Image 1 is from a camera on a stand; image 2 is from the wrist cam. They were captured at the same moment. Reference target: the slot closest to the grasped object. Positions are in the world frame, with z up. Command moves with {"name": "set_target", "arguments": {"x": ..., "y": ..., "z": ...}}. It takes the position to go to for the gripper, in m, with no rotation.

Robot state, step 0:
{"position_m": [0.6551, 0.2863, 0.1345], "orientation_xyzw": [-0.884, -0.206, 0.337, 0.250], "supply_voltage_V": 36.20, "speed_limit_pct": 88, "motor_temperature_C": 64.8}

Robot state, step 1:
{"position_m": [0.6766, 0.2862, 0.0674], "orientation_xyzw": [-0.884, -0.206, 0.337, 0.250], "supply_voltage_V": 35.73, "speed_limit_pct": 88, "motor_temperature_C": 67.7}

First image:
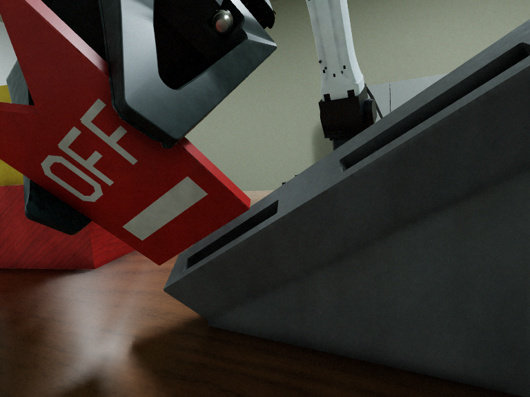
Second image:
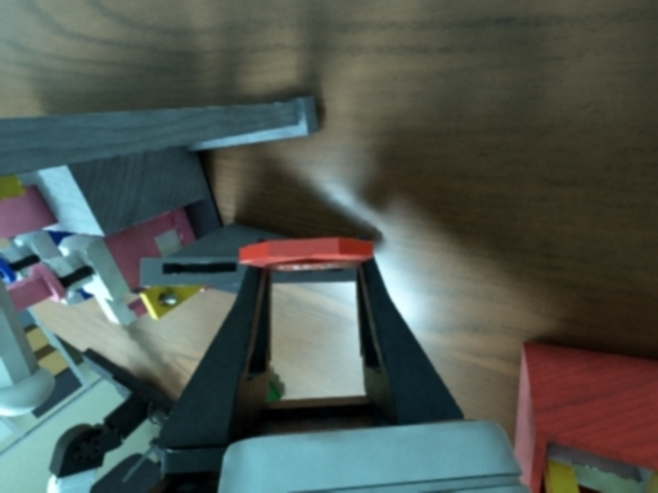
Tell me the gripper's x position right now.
0.6766 m
